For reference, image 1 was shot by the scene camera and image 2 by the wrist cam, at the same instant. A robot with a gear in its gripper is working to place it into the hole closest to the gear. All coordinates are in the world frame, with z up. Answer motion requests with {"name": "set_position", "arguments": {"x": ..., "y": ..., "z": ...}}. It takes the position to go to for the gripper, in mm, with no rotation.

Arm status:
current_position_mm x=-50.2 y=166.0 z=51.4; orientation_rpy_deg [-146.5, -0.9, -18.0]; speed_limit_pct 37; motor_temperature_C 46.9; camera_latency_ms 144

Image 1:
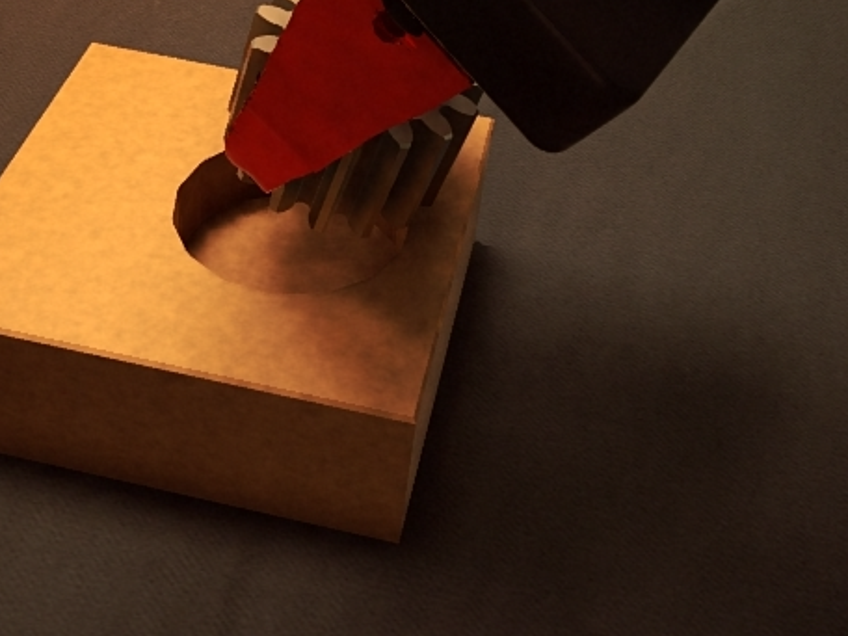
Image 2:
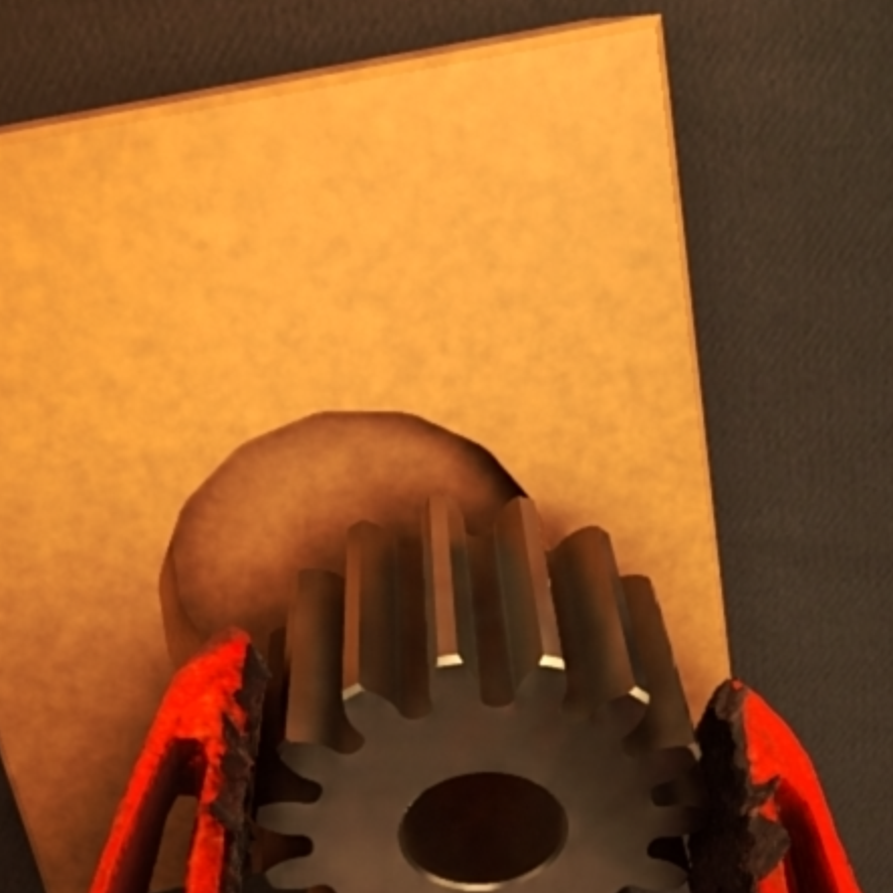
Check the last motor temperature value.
46.9 C

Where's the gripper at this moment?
x=-50.2 y=166.0 z=51.4
